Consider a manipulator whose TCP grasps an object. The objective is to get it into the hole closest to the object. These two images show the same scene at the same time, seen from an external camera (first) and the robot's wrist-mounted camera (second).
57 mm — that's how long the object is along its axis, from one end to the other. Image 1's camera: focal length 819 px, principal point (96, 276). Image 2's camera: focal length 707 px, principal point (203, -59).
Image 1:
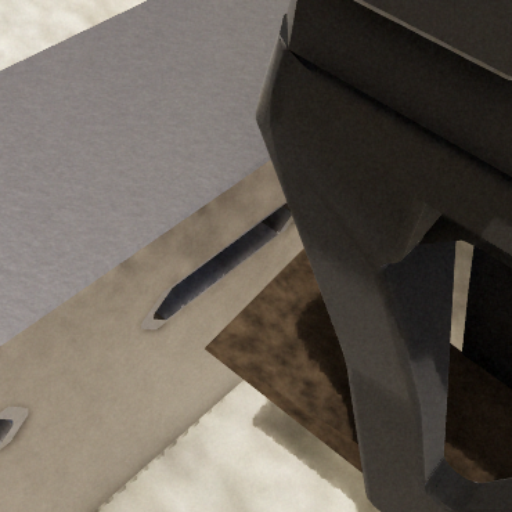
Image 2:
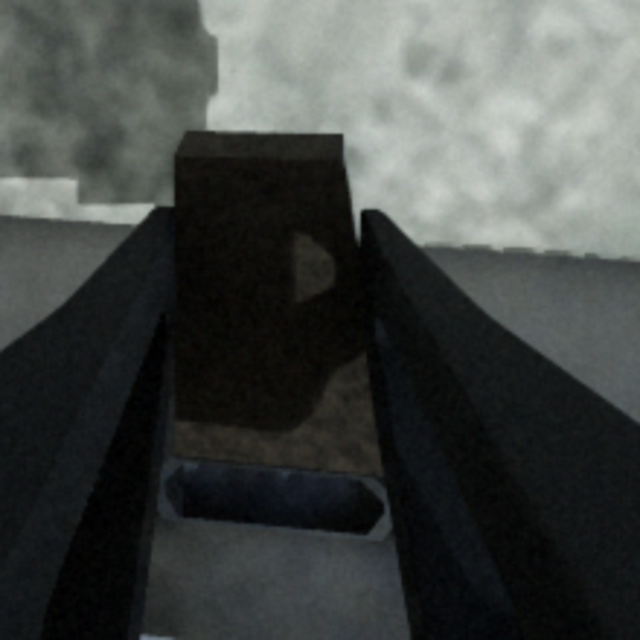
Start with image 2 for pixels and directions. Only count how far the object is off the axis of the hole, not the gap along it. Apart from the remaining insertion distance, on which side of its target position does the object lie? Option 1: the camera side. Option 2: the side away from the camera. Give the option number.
2
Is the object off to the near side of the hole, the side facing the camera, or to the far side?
far
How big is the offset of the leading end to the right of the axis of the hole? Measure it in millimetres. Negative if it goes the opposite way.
0.3
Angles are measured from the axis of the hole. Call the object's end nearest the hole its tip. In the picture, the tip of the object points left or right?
right
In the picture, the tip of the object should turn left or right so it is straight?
left
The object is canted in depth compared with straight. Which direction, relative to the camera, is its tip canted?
Toward the camera
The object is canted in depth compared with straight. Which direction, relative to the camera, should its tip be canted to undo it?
Away from the camera
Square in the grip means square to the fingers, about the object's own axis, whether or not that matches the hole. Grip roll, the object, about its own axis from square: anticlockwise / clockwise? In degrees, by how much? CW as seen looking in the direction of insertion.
6° clockwise
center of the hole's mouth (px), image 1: (228, 259)
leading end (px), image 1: (261, 289)
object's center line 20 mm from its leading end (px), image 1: (361, 369)
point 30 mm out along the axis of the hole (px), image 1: (379, 370)
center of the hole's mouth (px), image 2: (273, 497)
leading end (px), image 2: (278, 463)
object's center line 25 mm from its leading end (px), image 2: (272, 329)
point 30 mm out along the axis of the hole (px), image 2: (284, 368)
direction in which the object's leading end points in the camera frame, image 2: [0.06, 0.98, 0.20]
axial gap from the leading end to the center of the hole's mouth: 7.6 mm
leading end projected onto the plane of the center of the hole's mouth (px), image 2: (275, 493)
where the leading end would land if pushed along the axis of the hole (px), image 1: (226, 263)
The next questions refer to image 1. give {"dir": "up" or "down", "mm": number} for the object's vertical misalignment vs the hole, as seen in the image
{"dir": "down", "mm": 0.7}
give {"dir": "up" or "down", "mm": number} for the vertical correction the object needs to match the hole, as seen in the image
{"dir": "up", "mm": 0.7}
